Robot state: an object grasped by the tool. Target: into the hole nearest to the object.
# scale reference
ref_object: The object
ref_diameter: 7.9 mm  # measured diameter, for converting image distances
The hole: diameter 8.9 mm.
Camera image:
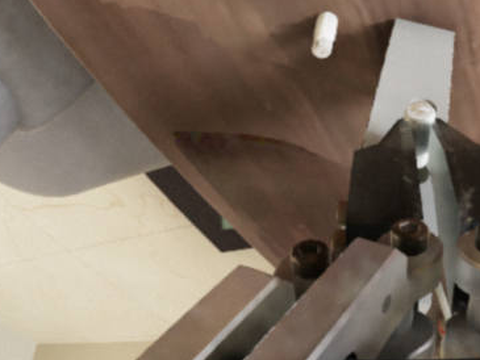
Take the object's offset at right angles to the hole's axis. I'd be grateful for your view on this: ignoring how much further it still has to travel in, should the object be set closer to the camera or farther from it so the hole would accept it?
closer

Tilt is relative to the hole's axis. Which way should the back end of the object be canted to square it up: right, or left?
It should be canted right.

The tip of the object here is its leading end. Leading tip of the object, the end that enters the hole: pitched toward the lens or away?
Away

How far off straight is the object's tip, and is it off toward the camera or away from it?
3°, away from the camera

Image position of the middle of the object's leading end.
(415, 160)

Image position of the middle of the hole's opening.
(414, 171)

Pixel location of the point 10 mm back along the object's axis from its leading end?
(417, 136)

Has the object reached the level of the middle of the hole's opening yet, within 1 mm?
Yes

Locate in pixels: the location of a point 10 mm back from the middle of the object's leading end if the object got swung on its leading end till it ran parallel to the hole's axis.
(423, 136)
